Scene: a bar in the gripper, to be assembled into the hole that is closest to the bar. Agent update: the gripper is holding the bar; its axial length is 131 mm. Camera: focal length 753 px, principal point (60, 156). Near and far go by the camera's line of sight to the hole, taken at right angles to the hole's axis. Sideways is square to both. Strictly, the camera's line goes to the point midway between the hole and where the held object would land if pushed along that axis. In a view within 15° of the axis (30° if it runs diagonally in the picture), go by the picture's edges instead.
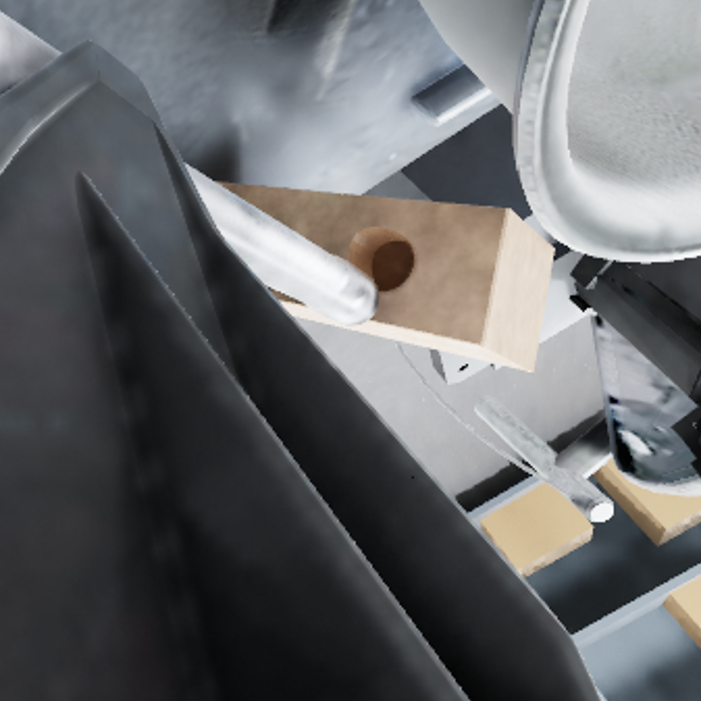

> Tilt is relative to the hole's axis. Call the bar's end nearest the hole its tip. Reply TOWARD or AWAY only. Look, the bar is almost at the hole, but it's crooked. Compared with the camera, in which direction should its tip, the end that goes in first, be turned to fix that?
TOWARD
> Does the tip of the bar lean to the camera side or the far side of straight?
It leans to the far side, by 5°.
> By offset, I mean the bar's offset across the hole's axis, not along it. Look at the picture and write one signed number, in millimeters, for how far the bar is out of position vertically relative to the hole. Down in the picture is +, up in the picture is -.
+10.9 mm
